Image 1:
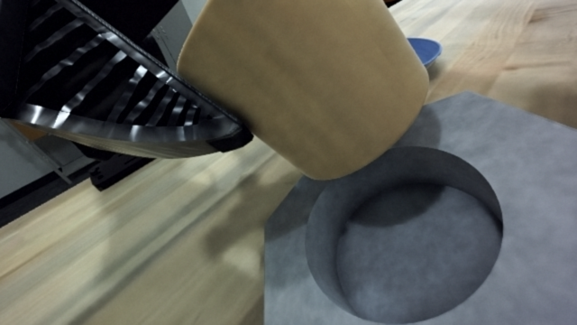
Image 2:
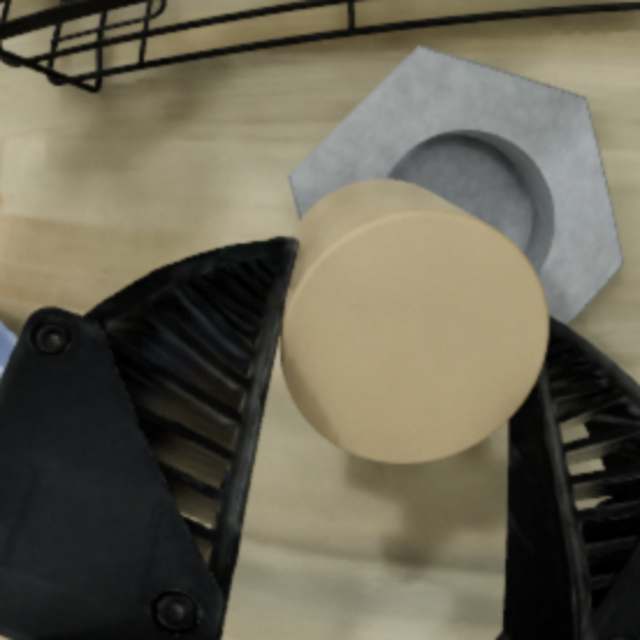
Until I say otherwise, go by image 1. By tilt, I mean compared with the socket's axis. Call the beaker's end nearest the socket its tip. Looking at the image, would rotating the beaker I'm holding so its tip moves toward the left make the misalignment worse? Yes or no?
No

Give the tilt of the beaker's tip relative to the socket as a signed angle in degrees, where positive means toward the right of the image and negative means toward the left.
+7°

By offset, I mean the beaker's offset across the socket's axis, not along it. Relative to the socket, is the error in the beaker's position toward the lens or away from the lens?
Away from the lens

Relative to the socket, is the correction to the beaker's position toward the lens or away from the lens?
Toward the lens

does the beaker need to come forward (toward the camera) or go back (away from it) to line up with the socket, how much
forward, 31 mm
